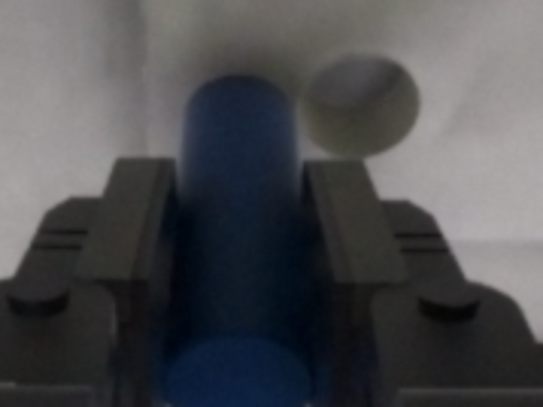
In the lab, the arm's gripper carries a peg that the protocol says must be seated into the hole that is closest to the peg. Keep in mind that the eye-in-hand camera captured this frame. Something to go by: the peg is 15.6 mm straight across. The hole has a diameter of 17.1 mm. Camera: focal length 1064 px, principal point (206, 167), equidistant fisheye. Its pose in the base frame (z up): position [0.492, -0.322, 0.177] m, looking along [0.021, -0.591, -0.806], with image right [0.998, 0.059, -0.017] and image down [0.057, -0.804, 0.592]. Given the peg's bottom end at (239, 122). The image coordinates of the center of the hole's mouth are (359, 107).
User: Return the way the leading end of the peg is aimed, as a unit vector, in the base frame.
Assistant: [0.01, -0.02, -1.00]

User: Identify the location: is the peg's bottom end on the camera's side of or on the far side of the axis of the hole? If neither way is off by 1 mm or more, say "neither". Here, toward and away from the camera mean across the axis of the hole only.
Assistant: Camera's side

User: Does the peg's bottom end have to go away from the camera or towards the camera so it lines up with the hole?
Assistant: Away

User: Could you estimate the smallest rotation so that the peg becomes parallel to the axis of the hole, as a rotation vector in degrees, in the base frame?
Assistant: [1, 1, 0]

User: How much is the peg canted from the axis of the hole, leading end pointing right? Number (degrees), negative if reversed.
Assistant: 0.3

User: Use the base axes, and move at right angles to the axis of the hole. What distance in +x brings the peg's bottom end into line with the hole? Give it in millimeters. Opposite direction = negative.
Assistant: 16.9

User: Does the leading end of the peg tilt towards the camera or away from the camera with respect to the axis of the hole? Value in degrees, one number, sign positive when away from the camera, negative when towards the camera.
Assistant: 1.2

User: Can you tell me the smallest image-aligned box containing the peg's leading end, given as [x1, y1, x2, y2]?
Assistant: [182, 73, 295, 168]

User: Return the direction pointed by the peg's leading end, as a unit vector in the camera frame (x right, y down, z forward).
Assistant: [0.03, -0.58, 0.82]

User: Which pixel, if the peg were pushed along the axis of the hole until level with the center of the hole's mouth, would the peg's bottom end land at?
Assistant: (238, 106)
